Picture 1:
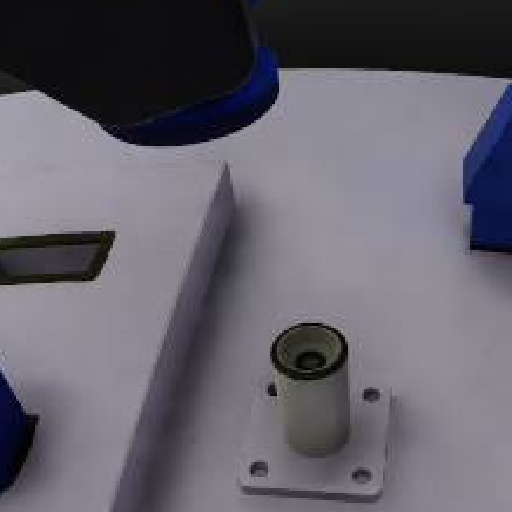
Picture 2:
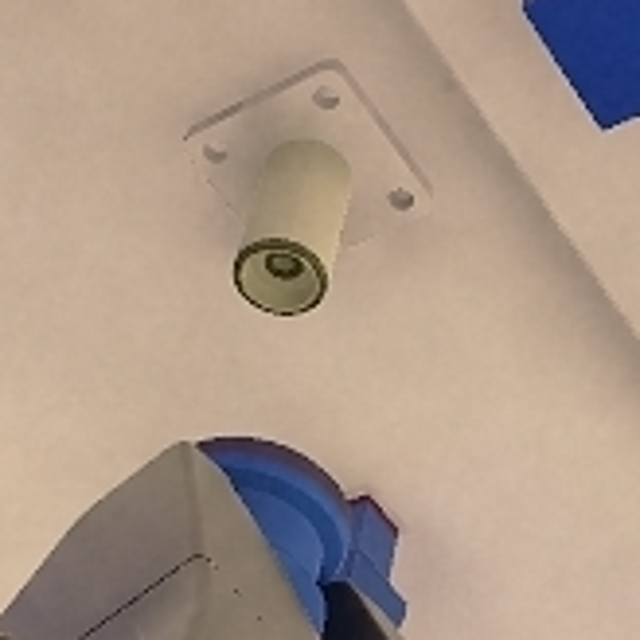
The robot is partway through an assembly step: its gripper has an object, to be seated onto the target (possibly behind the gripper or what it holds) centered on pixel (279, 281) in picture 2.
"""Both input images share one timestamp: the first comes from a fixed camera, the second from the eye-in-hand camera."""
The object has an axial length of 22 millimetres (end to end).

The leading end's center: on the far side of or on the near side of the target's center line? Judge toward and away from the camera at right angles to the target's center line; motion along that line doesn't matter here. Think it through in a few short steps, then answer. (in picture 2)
Picture 2: leading end at (256, 501), target at (279, 281)
Picture 1: leading end at (188, 102), target at (308, 348)
Let g be the gap along the axis, d the offset away from picture 2's camera, and s the offset to the right in picture 2
s ≈ 2.6 mm
In picture 2 it looks 15.9 mm out along the axis: 0.66 g + 0.75 d - 0.01 s = 15.9
In picture 1 it looks -7.2 mm across the axis (right is positive): 0.84 d - 0.54 s = -7.2
Solving: g = 32.0 mm, d = -6.9 mm
=> Near side
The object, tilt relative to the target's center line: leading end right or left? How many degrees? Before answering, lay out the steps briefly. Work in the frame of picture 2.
Leading end at (256, 501)
10 mm back along its center line: (228, 604)
If it were straight, that would be at (230, 604)
The difference has a component of 2.0 px left
At about 14.37 px/mm, that's 2.0 / 14.37 = 0.1 mm
Its tail end leans asin(0.1 / 10) = 1° that way, so its leading end points right
=> Right, 1 degree
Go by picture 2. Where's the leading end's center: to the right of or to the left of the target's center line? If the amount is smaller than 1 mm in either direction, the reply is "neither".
Right
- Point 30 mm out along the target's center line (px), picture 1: (282, 101)
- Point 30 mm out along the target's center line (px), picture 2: (211, 534)
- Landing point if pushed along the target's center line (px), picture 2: (324, 228)
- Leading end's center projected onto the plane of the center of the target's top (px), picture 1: (242, 365)
